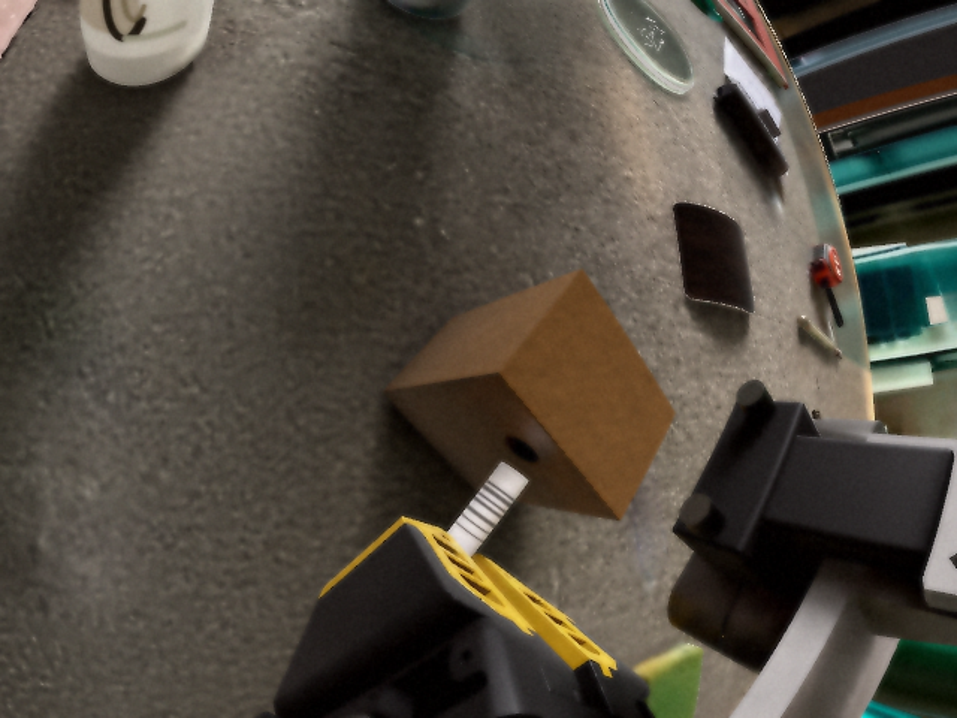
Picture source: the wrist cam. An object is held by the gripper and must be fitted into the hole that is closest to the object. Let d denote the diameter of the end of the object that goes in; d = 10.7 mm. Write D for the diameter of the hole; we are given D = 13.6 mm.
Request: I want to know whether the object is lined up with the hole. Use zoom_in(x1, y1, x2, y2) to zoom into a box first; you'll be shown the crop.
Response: zoom_in(400, 380, 590, 570)
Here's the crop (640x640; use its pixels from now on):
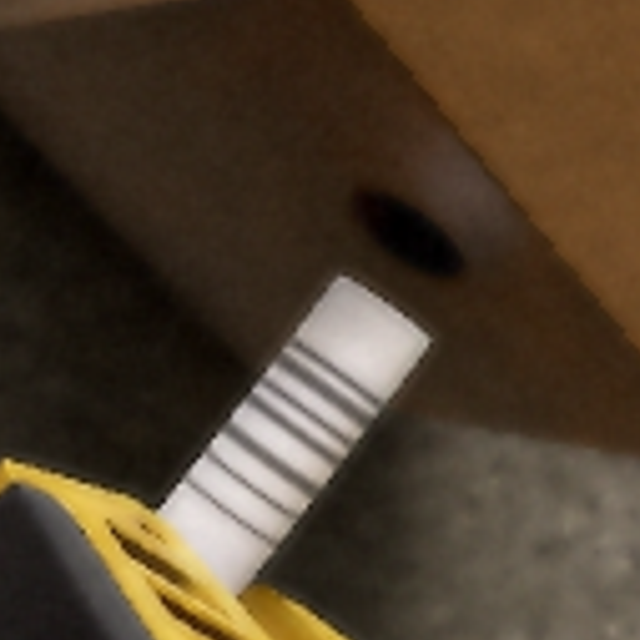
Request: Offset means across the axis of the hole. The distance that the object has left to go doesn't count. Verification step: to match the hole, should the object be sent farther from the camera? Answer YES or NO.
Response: YES
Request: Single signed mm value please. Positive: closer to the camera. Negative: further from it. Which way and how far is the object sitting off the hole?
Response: 4.7
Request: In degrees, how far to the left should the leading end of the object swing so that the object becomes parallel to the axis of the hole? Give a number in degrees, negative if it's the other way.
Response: 1
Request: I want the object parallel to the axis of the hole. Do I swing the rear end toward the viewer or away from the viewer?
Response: toward
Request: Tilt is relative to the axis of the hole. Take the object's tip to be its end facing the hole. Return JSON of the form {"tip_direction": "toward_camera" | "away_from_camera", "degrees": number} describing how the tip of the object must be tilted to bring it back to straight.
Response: {"tip_direction": "away_from_camera", "degrees": 15}
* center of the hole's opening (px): (406, 234)
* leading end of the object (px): (384, 308)
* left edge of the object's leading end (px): (338, 275)
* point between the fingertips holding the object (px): (165, 584)
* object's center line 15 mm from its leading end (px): (289, 435)
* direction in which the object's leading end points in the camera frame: [0.60, -0.76, 0.23]
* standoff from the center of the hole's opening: 0.94 cm
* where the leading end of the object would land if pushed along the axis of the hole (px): (437, 234)
